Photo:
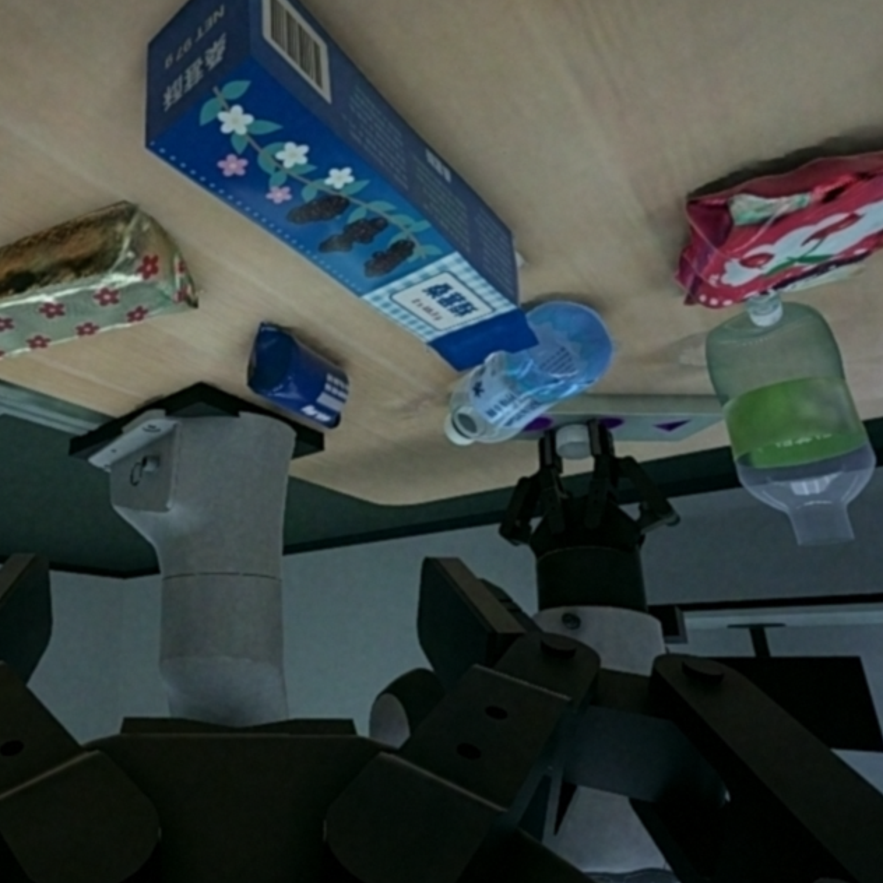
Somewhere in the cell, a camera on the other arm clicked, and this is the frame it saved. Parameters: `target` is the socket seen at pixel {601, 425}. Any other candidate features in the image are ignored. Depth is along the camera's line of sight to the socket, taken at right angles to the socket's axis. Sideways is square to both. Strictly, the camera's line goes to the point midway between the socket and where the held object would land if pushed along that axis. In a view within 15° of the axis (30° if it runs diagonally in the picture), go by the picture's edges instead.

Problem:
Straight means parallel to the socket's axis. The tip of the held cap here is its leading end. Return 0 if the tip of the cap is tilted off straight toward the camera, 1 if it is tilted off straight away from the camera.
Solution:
1
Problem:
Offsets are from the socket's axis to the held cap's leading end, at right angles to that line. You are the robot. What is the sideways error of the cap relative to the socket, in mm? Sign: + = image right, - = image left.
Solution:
-21 mm
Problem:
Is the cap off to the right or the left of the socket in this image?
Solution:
The left
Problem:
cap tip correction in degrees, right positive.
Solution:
-4.5
